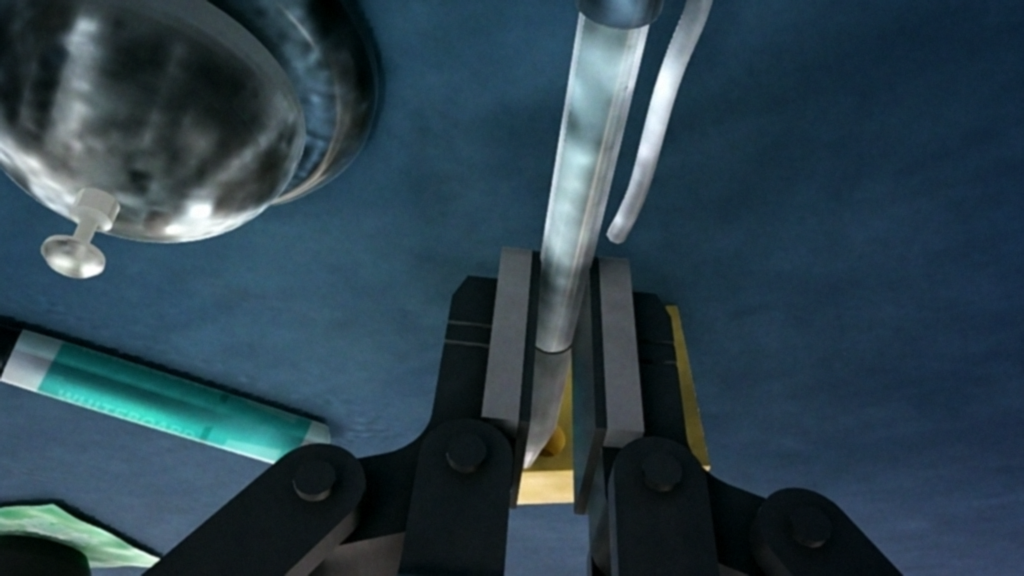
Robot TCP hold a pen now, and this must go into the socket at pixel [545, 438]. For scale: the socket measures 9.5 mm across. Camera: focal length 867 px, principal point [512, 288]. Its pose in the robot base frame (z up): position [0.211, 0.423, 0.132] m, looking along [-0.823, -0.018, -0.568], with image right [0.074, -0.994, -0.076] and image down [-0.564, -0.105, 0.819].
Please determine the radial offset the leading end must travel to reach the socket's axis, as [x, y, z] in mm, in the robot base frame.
[0.0, -4.5, -7.7]
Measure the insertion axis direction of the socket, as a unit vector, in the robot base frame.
[-1.00, 0.00, 0.00]
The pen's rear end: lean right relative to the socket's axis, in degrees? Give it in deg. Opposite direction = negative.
0
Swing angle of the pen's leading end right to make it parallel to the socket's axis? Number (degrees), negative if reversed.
0
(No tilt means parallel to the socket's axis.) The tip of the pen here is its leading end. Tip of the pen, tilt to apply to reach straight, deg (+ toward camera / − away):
-2°
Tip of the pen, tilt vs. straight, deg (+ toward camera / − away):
2°
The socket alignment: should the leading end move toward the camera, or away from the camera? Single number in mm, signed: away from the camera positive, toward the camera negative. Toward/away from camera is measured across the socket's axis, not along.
+8.4
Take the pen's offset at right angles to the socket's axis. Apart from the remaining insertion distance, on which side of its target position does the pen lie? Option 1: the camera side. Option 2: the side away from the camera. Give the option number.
1
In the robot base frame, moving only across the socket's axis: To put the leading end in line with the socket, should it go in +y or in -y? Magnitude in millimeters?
-y, 4.5 mm
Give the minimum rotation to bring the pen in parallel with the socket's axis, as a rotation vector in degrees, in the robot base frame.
[0, -2, 0]
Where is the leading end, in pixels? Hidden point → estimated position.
[525, 462]
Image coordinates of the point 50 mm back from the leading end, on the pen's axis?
[548, 347]
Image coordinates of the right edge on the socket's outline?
[564, 443]
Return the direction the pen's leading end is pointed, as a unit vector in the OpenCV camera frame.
[-0.07, 0.59, 0.80]
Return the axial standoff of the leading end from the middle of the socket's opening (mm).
2.5 mm
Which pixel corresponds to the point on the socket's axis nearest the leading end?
[546, 434]
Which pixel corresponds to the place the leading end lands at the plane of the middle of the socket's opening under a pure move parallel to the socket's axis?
[524, 466]
